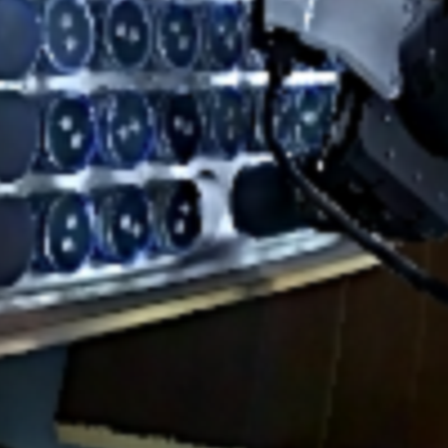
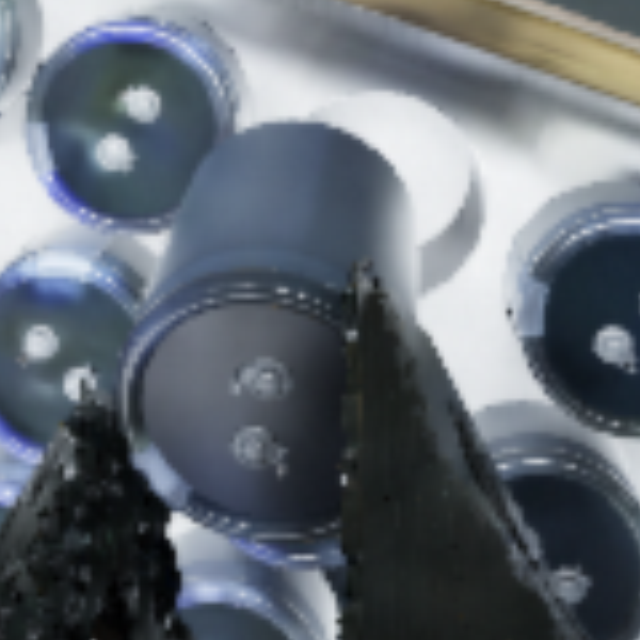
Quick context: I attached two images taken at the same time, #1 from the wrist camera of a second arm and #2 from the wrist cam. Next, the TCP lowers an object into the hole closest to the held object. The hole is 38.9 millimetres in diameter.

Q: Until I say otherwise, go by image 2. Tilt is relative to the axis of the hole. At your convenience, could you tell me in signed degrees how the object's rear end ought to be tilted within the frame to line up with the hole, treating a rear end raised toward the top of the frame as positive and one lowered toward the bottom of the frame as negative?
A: +13.5°

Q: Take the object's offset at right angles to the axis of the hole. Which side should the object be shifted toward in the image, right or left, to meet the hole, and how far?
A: Right, 13.0 mm

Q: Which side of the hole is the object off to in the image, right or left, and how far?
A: Left, 13.0 mm

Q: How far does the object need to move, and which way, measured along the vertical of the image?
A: 1.7 mm toward the bottom

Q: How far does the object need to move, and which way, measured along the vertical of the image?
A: 1.7 mm toward the bottom

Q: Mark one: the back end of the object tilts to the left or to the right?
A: left

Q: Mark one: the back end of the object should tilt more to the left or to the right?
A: right

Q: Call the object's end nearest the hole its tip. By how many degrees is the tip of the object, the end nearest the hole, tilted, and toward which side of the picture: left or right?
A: 1.9° to the right
